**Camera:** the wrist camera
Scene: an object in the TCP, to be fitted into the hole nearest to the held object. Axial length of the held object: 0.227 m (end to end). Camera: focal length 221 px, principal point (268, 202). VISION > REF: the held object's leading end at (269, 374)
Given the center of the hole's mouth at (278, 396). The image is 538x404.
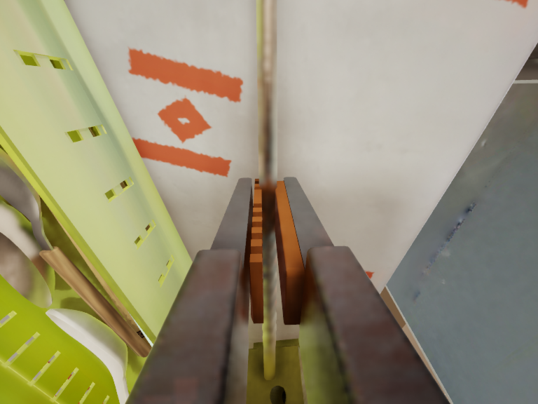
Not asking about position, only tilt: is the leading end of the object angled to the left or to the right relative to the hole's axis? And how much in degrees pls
left, 10 degrees
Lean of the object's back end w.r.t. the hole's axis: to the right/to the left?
right
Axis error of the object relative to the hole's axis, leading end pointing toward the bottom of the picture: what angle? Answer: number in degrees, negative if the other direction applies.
+23
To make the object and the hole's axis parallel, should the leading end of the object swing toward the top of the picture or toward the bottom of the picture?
up
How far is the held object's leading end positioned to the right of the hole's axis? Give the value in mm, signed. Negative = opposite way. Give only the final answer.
-3
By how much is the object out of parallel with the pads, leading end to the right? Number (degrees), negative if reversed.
0
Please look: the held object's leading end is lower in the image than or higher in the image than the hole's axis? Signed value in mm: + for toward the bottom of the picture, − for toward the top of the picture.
-7
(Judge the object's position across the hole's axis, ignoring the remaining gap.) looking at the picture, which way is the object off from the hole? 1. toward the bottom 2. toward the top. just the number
2
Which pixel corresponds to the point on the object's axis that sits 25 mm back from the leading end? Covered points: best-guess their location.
(269, 340)
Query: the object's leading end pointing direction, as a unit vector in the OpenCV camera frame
[0.00, 0.91, 0.42]
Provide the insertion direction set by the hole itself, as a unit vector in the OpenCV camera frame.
[0.20, 0.66, 0.73]
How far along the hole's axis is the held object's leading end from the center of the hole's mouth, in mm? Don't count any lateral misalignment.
Can't tell exactly when looking along the axis: about 0 to 5 mm. A look from the side would settle it.
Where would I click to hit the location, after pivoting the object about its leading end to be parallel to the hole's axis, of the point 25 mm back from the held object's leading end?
(257, 369)
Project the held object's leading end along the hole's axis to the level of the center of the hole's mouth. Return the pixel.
(270, 375)
